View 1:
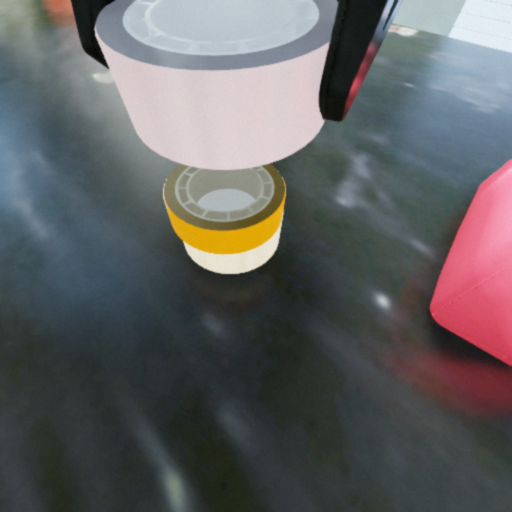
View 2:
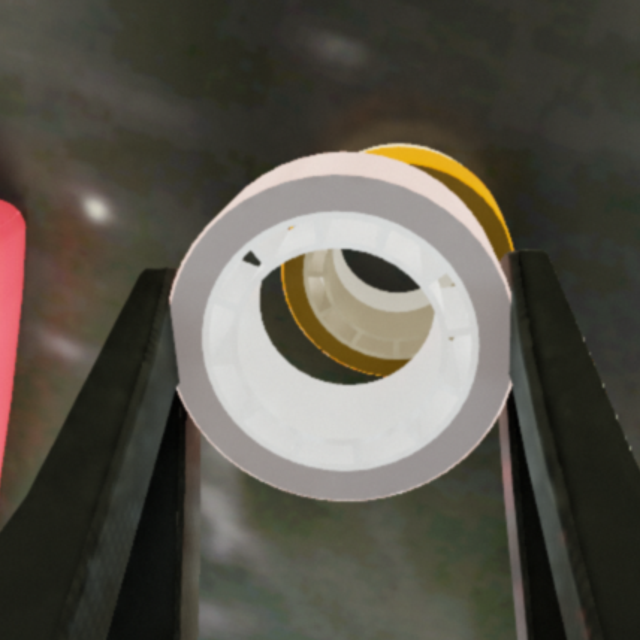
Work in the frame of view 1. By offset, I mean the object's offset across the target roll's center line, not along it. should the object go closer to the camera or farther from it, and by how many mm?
farther from the camera, 10 mm
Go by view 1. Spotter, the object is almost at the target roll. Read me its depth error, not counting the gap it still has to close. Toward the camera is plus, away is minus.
+10 mm
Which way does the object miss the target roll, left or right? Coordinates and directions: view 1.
right
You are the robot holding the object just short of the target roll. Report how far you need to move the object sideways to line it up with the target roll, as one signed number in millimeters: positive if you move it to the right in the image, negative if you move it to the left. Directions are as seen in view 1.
-3 mm
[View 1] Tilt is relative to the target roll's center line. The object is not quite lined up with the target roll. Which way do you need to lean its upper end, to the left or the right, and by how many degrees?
To the right, 3°
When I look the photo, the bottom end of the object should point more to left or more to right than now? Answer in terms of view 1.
left
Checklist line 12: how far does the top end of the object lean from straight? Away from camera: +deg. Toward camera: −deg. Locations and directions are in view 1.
-4°
